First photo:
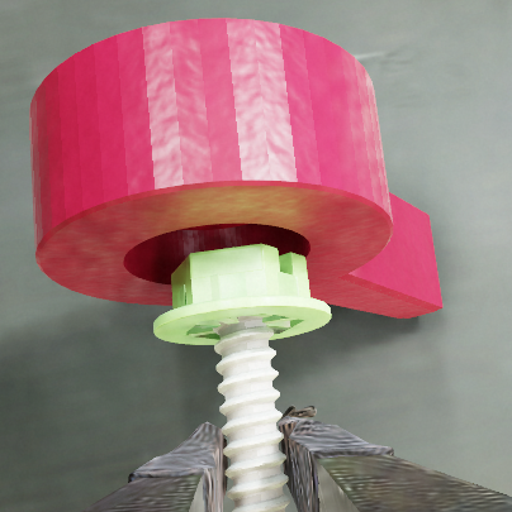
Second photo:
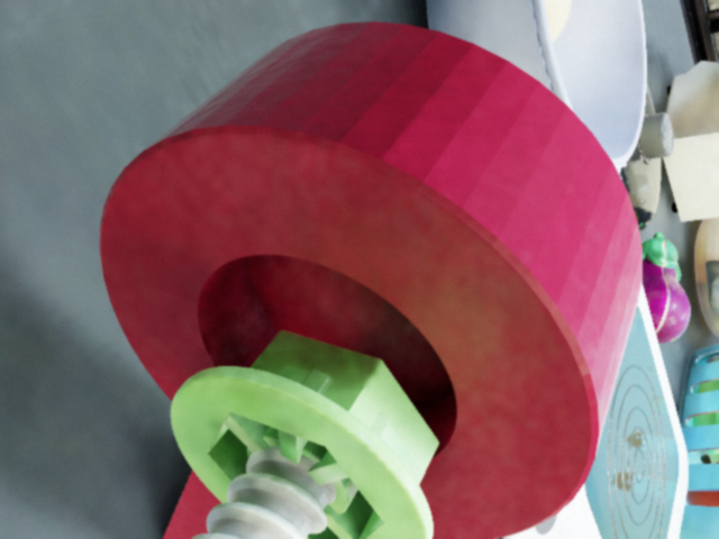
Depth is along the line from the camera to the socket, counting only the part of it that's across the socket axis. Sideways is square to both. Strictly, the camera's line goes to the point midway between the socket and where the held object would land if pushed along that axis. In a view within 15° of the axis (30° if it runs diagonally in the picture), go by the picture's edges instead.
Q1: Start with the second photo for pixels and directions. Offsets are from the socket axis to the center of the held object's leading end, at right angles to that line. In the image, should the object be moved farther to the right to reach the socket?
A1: No

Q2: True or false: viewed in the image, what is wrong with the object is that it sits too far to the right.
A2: True

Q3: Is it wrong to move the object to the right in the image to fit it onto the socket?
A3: Yes
